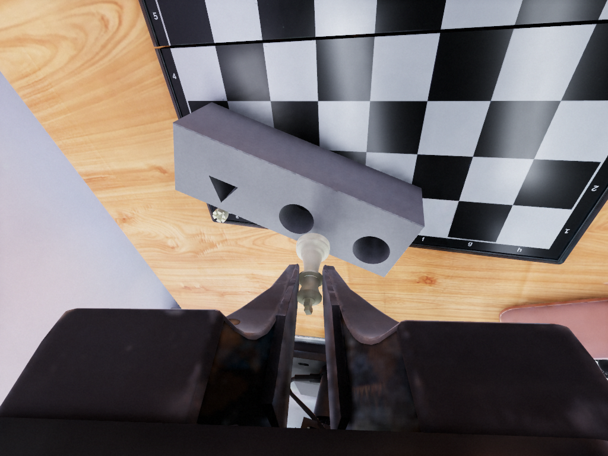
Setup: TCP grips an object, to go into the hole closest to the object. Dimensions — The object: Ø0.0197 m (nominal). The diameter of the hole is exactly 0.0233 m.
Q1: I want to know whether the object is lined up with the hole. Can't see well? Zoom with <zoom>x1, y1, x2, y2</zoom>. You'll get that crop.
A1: <zoom>230, 160, 380, 310</zoom>
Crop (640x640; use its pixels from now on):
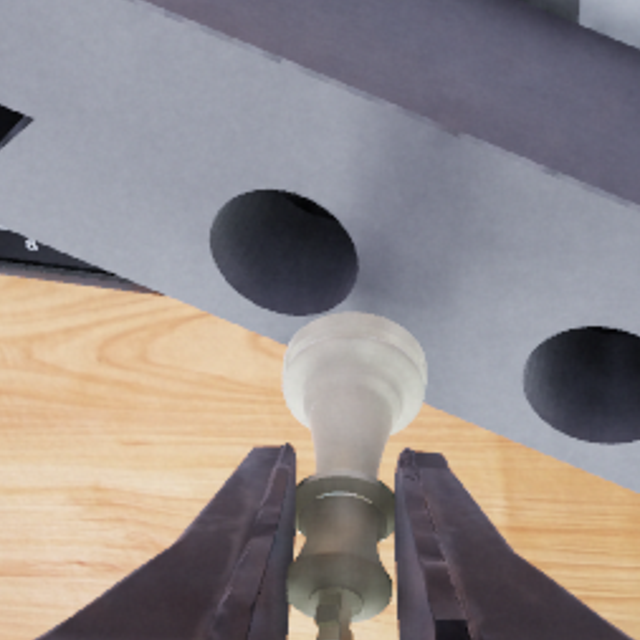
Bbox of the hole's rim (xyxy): [210, 189, 358, 315]
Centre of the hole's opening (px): [283, 254]
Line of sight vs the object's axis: 43°
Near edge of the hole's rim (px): [305, 197]
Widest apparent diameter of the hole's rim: 155 px
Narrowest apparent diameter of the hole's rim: 117 px
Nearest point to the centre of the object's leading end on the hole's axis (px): [246, 327]
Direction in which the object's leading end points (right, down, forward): [0.08, -0.63, 0.77]
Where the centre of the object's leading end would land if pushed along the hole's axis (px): [384, 288]
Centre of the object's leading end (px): [355, 364]
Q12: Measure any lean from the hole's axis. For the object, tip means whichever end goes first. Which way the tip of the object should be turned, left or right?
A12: It should be turned to the right.
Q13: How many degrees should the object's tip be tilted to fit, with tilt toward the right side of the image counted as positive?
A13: 11°
